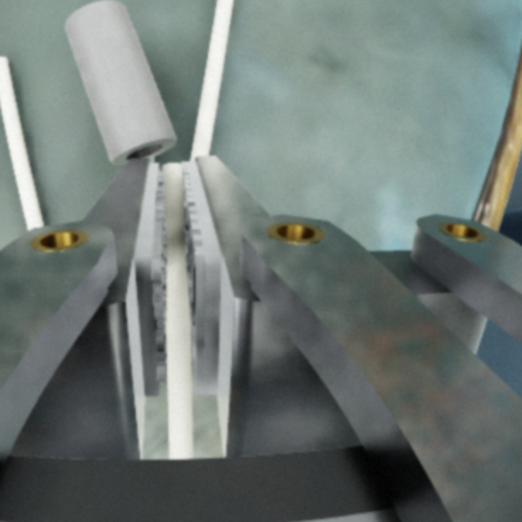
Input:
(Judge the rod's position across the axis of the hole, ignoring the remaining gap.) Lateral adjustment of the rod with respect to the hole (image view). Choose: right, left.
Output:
Left
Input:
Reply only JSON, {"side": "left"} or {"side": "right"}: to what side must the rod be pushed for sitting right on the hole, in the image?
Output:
{"side": "left"}
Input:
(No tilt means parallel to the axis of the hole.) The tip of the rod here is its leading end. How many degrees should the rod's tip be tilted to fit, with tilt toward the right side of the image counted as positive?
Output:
-17°
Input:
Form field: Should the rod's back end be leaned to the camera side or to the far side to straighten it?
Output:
The back end should be leaned 10° to the far side.
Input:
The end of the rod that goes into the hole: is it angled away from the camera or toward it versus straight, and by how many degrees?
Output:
Away from the camera, 10°
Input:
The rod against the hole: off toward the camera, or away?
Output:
toward the camera
